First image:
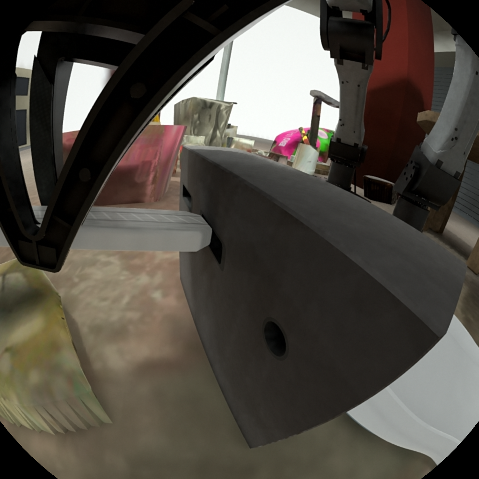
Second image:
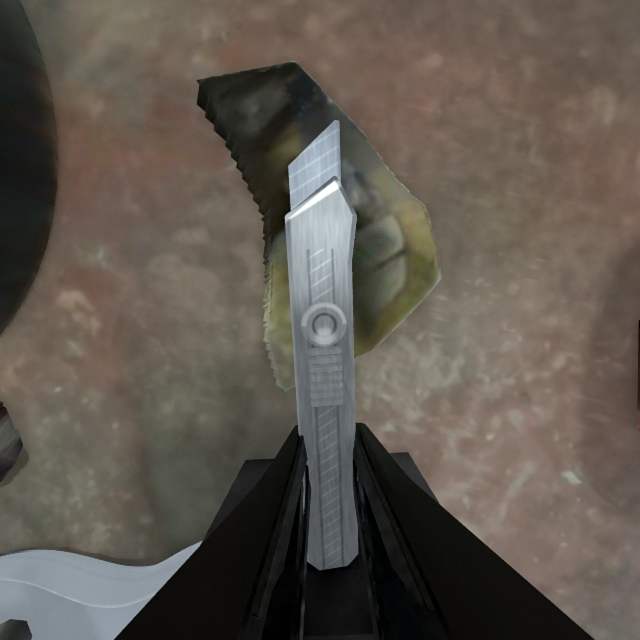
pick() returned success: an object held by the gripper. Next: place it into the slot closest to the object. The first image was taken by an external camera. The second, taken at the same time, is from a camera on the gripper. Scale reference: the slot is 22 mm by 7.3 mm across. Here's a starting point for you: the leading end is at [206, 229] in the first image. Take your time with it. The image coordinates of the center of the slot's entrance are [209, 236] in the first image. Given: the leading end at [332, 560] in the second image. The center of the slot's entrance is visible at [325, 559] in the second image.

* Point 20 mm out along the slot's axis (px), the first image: [146, 242]
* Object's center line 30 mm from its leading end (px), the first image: [112, 226]
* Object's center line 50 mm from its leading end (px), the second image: [328, 451]
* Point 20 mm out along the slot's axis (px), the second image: [322, 512]
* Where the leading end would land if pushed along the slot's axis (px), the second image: [332, 561]
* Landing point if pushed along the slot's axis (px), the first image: [207, 229]
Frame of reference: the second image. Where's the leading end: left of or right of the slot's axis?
Right
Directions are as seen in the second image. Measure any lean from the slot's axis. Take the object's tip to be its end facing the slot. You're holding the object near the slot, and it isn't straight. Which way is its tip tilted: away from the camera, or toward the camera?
away
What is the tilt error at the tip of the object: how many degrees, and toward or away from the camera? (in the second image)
7° away from the camera
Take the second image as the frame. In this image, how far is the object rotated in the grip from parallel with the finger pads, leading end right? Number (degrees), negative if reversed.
0
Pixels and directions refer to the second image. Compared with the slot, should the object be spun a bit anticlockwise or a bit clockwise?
clockwise
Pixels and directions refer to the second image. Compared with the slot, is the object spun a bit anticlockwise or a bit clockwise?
anticlockwise
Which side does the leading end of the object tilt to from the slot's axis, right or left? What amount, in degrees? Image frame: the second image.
Left, 1°
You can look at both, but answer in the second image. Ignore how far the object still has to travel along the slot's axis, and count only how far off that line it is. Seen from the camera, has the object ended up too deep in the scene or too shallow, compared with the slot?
Too shallow
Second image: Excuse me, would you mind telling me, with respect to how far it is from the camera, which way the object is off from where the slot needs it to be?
Too near the camera
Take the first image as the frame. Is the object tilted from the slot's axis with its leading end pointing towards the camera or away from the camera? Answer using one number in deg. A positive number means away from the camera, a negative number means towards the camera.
2
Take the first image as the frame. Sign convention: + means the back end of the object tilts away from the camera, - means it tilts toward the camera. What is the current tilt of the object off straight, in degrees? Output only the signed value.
-2
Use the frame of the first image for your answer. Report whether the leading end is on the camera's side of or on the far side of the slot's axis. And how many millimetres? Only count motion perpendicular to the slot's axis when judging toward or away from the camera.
Far side, 2 mm
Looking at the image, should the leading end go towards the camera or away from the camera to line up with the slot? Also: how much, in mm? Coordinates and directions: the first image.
Towards, 2 mm
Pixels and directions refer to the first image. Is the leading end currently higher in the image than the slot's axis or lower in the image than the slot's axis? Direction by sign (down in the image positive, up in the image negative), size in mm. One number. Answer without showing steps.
-2
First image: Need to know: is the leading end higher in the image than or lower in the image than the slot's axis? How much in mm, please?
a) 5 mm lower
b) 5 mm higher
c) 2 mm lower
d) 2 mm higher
d
